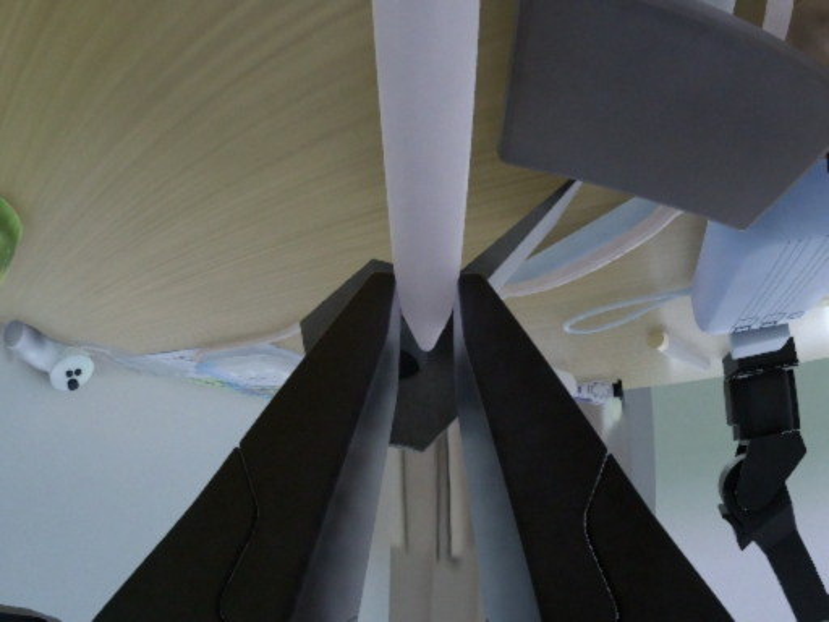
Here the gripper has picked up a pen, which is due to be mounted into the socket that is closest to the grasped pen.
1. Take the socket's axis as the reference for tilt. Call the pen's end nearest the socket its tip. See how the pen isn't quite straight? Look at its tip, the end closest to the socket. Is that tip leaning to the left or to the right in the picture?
Right
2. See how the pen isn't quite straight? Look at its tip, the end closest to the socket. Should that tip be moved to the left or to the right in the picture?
Left
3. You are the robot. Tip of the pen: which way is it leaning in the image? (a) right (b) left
a
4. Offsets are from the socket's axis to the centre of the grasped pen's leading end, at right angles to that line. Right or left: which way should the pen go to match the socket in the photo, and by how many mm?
Left, 5.7 mm
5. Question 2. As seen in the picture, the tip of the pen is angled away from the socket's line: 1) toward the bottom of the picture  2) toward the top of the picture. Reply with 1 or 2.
1
